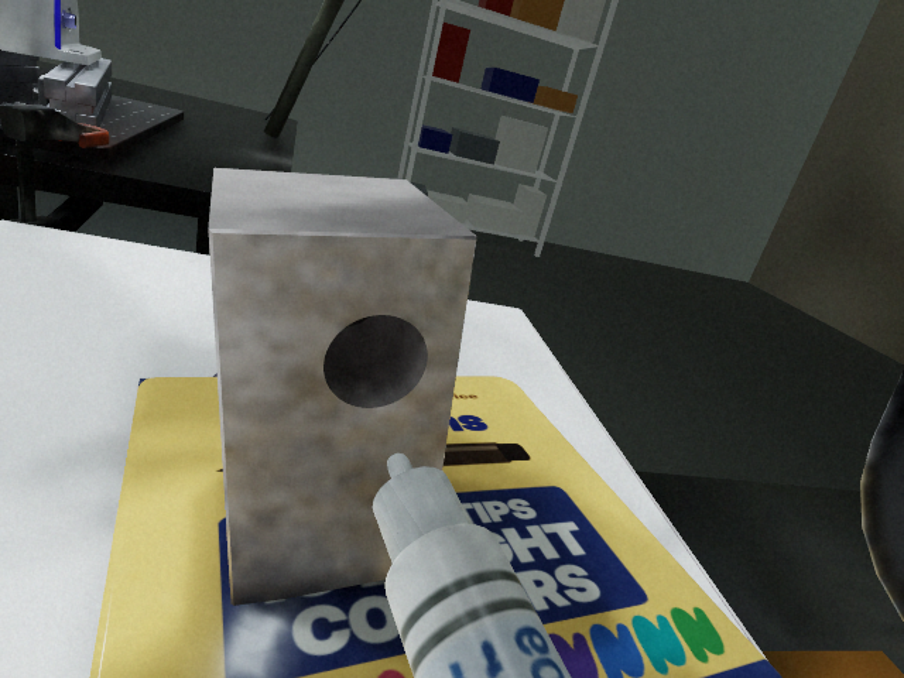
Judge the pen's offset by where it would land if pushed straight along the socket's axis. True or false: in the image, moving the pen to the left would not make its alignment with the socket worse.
False

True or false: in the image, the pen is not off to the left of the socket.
False

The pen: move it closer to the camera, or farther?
Farther

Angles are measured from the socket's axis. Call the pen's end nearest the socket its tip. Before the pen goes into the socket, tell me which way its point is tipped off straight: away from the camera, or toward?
Toward

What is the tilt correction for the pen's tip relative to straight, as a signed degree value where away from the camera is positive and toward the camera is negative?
+9°

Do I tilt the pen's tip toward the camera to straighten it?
No.
